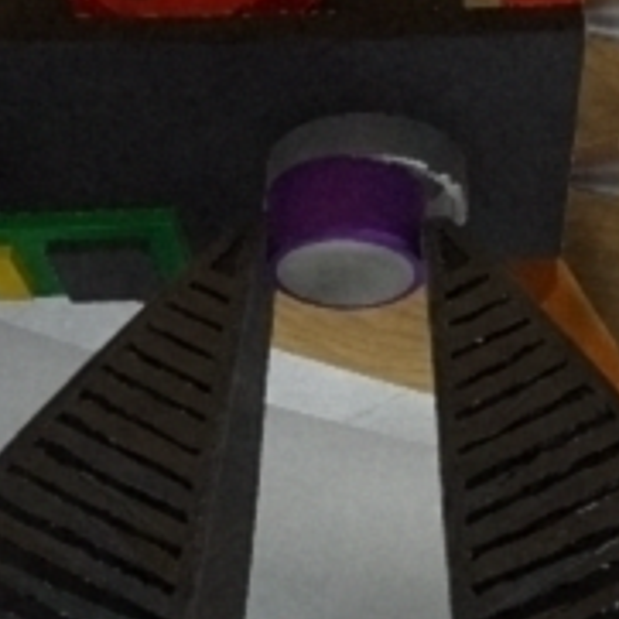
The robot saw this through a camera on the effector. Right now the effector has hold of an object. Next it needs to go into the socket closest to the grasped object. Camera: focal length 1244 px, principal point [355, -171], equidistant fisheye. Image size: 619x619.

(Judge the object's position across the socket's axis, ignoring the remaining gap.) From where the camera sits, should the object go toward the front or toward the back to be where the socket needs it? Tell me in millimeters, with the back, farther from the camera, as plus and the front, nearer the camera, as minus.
+3 mm
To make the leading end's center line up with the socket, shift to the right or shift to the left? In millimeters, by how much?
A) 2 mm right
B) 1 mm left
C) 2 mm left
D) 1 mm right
A
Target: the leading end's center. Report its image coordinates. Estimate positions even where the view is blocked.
[347, 196]
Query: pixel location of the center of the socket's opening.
[365, 211]
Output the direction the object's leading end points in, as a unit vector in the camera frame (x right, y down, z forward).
[0.02, -0.65, 0.76]
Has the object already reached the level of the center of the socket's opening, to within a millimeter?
yes
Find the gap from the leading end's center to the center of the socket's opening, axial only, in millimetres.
0
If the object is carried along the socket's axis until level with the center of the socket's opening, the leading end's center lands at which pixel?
[348, 195]
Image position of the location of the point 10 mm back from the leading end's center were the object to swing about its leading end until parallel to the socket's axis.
[346, 275]
